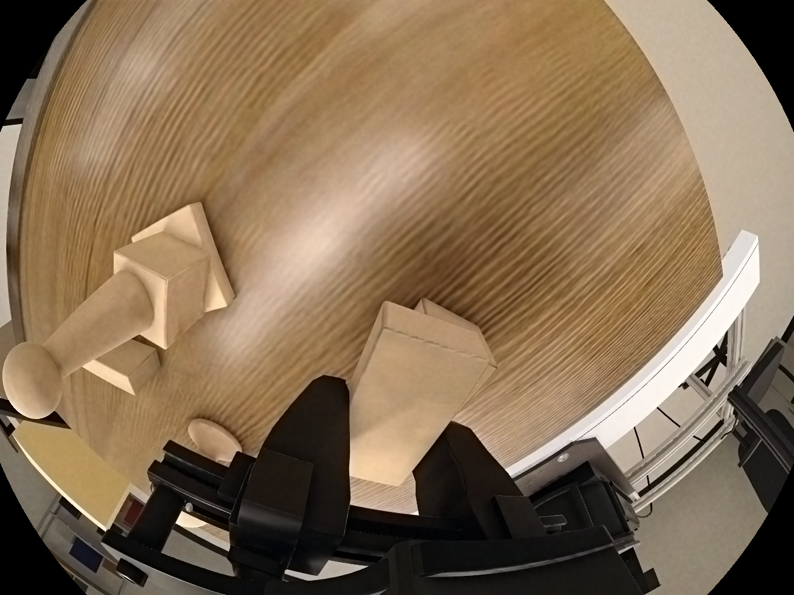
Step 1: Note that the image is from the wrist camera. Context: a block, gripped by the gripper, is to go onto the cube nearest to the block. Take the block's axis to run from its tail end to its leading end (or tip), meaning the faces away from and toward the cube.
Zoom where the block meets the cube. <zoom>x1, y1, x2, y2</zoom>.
<zoom>230, 220, 560, 550</zoom>
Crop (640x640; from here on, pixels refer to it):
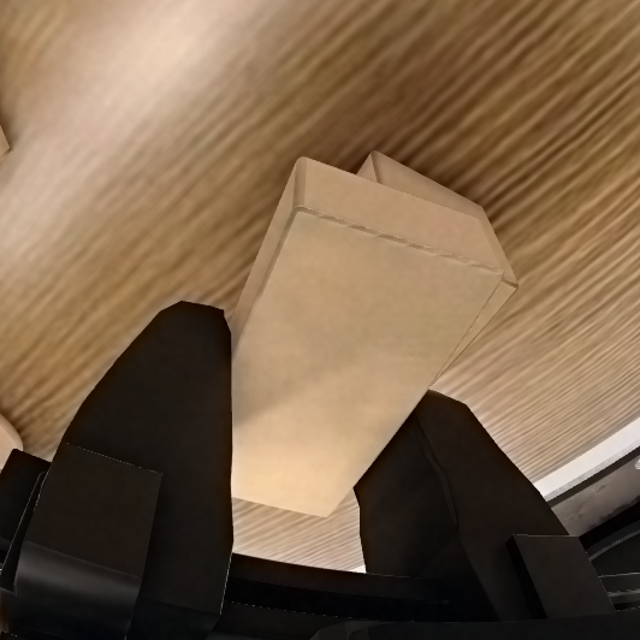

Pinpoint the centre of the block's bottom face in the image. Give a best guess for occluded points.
(315, 341)

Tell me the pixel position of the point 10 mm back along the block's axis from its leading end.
(316, 386)

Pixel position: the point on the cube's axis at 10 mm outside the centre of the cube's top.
(421, 355)

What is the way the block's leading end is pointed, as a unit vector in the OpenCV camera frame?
[-0.02, -0.40, 0.92]

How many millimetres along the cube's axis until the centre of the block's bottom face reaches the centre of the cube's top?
10.4 mm

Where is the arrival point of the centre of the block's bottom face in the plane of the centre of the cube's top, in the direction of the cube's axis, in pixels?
(315, 302)

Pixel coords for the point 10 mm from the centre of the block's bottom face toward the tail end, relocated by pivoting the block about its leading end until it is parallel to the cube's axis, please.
(315, 386)

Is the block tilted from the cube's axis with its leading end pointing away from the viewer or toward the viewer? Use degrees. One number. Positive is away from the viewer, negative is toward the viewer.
1

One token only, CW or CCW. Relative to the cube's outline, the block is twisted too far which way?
CCW

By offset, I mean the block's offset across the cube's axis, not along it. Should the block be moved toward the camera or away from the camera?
away from the camera

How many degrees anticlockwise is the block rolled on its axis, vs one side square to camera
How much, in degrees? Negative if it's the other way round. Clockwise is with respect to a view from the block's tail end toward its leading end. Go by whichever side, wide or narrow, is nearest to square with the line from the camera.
-22

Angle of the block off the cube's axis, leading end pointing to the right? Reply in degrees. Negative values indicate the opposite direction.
-1

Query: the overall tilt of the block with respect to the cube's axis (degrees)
1°
